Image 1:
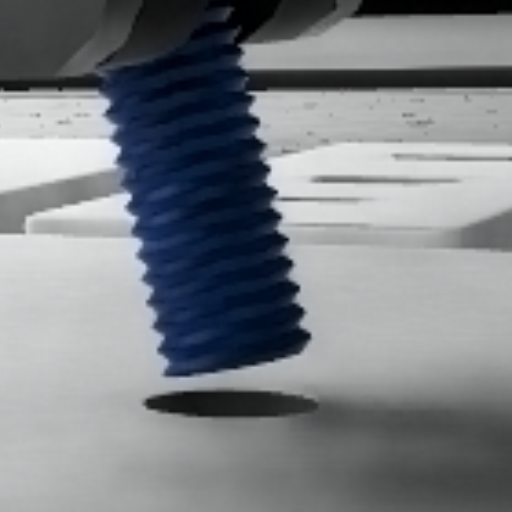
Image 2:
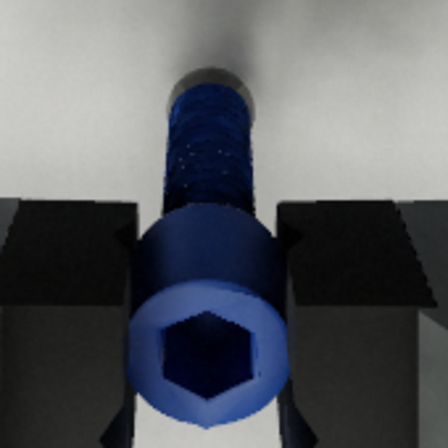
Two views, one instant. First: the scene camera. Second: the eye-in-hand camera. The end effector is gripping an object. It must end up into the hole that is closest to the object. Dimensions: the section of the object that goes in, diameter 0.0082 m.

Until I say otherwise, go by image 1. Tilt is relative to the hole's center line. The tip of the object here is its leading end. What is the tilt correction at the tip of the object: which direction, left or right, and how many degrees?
Left, 11°
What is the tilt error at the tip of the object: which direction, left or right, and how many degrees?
Right, 11°
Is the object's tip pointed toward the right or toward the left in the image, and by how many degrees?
Toward the right, 11°
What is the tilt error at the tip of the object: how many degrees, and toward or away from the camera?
4° toward the camera
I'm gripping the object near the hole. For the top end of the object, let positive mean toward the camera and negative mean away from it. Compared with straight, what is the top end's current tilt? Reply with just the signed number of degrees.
-4
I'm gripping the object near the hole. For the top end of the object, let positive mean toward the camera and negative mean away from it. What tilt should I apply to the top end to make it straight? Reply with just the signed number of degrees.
4
